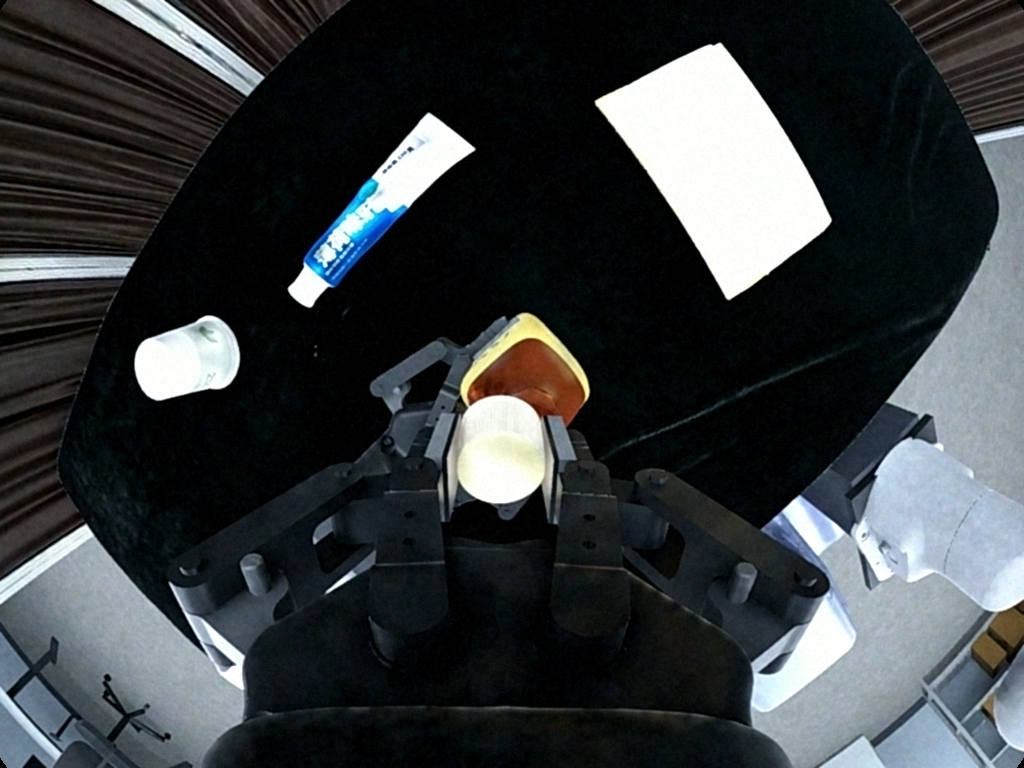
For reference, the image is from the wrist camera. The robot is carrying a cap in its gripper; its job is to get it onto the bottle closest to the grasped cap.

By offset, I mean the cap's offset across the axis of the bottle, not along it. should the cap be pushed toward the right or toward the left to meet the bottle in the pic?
toward the right

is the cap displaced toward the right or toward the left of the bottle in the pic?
toward the left

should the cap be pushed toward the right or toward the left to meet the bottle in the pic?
toward the right

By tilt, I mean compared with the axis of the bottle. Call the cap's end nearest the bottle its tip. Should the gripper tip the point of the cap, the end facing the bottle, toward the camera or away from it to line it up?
Away from it

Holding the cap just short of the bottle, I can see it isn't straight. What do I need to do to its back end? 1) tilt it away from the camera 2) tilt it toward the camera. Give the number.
2

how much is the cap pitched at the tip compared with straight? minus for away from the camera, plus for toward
+13°

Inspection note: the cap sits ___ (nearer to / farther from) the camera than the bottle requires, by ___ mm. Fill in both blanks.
Nearer to, 3.5 mm
